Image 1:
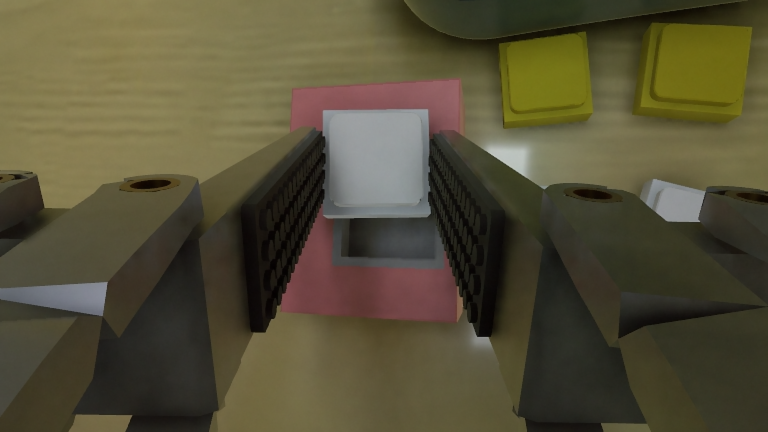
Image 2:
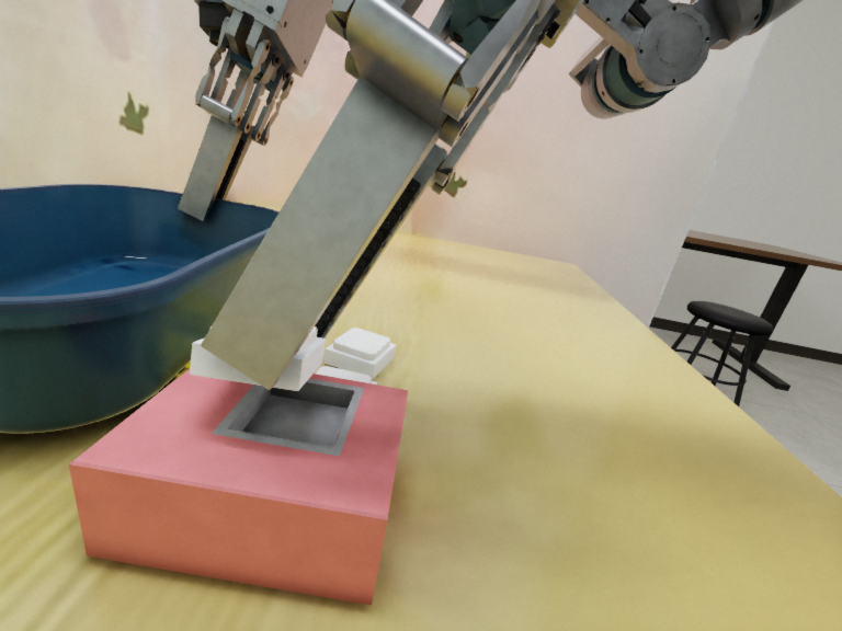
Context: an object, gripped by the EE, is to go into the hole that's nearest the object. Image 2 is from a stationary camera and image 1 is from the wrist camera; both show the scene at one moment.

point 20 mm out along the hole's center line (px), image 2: [301, 355]
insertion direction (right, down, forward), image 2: [-0.17, 0.92, 0.36]
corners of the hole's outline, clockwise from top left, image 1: [344, 164], [436, 162], [434, 259], [340, 256]
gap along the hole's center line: 13.5 mm
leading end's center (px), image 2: [263, 368]
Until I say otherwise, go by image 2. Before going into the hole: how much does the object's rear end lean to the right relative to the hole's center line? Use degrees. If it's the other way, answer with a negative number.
4
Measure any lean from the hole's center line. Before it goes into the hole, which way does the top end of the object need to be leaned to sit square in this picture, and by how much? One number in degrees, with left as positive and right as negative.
4°
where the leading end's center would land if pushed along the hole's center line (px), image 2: [262, 403]
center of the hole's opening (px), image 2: [298, 407]
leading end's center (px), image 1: [376, 168]
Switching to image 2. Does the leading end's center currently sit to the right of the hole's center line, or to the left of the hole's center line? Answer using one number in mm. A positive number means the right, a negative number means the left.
-11.3
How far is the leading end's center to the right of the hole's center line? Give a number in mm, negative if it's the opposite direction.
-11.3
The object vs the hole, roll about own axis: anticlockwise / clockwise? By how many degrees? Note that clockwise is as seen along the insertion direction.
3° anticlockwise
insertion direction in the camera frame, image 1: [0.23, 0.10, 0.97]
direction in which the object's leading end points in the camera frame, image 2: [-0.17, 0.98, 0.13]
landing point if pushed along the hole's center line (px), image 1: [386, 176]
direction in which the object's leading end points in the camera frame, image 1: [-0.01, 0.10, 0.99]
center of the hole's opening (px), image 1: [388, 210]
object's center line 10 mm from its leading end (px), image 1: [376, 161]
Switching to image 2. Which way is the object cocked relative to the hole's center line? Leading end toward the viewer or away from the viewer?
toward
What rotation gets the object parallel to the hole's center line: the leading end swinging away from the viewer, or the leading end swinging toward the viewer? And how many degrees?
13° away
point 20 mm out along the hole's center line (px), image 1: [373, 202]
